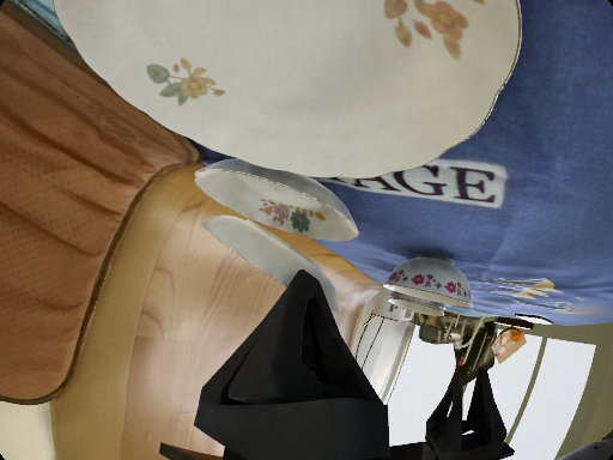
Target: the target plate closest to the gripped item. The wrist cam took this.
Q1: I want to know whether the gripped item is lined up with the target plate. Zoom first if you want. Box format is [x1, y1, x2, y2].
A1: [160, 50, 480, 370]
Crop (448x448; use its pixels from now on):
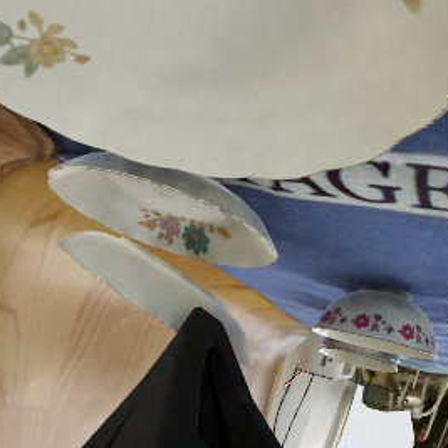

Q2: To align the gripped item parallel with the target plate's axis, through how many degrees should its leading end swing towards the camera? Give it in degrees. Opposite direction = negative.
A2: -4

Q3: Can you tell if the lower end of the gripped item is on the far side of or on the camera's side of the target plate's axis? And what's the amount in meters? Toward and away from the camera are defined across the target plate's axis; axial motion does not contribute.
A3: Unclear from this view: probably between 0.0060 m to the far side and 0.0200 m to the far side. A closer look or another angle would help.

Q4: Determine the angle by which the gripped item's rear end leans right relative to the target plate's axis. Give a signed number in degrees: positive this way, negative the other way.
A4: -15

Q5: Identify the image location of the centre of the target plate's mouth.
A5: (158, 225)

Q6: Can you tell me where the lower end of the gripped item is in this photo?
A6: (174, 272)

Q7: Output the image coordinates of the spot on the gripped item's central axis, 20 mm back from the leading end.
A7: (152, 306)

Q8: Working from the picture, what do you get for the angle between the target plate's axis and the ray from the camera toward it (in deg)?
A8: 77 degrees

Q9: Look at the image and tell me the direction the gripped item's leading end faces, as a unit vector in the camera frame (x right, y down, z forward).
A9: [0.54, -0.82, 0.15]

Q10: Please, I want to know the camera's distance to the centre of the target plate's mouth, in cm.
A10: 17.4 cm

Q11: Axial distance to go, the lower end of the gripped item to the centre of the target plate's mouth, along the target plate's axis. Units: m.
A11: 0.0172 m

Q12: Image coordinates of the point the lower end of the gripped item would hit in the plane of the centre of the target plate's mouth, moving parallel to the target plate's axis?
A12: (185, 240)

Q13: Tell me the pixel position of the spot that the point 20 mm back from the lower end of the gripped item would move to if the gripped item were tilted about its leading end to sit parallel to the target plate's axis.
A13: (161, 310)

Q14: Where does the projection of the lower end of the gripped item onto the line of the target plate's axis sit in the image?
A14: (146, 259)

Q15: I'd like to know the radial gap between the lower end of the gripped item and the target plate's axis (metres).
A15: 0.0189 m

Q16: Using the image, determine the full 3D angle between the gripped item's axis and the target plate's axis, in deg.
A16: 15 degrees
